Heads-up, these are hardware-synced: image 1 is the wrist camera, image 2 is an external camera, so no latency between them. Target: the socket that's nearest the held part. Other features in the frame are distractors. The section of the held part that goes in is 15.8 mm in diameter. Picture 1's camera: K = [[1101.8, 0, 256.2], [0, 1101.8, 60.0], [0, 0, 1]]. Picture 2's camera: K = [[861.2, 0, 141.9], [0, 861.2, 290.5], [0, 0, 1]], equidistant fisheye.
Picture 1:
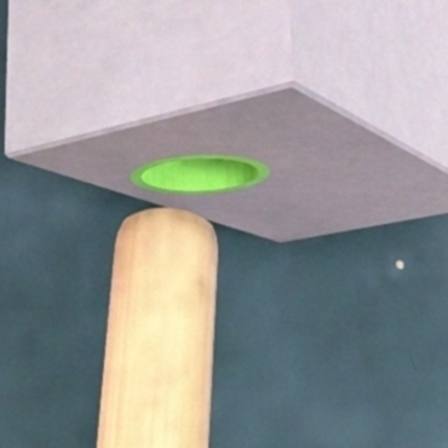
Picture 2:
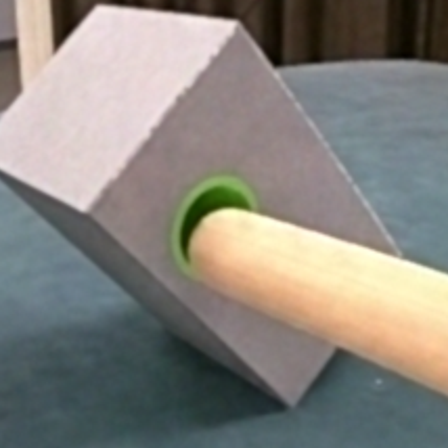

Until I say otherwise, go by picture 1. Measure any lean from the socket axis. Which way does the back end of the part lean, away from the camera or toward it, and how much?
Toward the camera, 9 degrees.
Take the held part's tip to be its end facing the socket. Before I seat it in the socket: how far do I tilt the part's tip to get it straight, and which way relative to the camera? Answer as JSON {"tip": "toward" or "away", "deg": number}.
{"tip": "toward", "deg": 9}
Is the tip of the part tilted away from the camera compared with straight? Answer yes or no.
yes
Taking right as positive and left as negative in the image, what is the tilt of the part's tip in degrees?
6°
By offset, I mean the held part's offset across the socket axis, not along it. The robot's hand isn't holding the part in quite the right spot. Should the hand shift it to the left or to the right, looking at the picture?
It should shift it to the right.
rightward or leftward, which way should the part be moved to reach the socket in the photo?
rightward
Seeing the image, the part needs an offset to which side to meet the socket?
The right
